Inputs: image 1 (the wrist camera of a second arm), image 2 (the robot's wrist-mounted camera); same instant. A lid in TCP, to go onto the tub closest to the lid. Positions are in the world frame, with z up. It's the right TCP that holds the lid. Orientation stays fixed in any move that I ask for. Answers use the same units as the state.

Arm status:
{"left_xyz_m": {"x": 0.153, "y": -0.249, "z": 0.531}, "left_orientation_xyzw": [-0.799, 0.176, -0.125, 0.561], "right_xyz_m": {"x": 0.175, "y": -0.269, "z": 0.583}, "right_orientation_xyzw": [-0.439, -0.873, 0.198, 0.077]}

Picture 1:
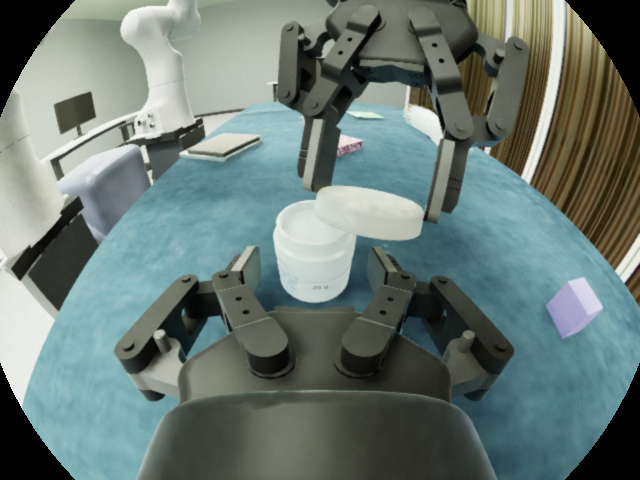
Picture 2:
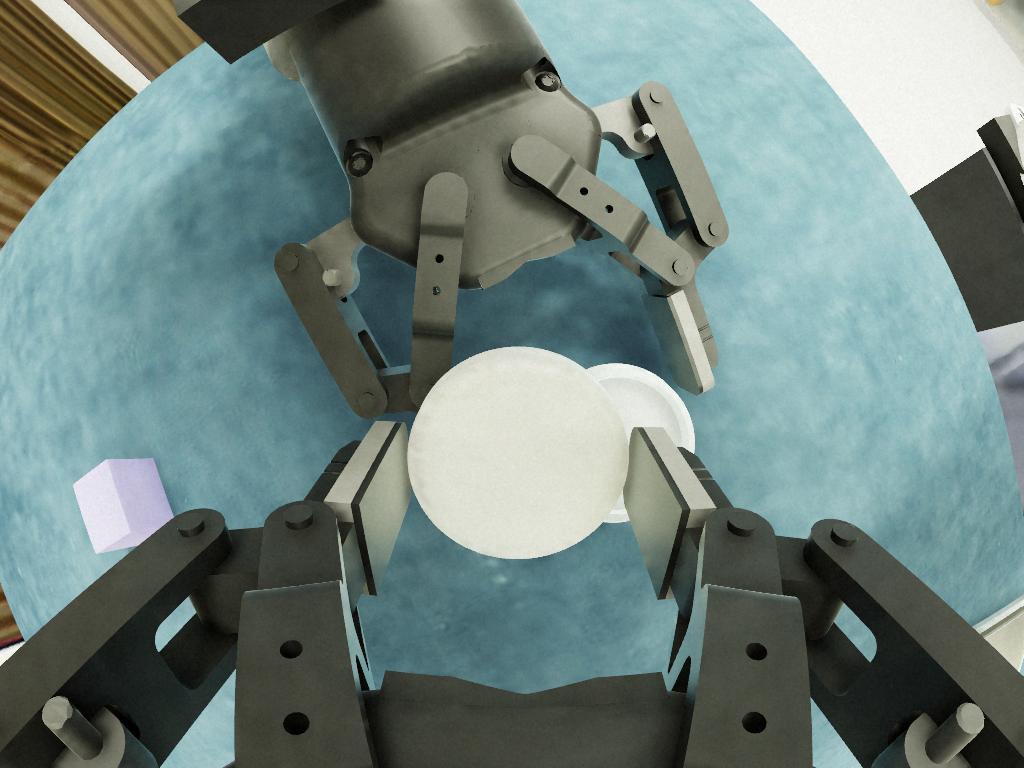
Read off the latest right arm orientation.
[-0.439, -0.873, 0.198, 0.077]
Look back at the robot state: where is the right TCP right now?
{"x": 0.175, "y": -0.269, "z": 0.583}
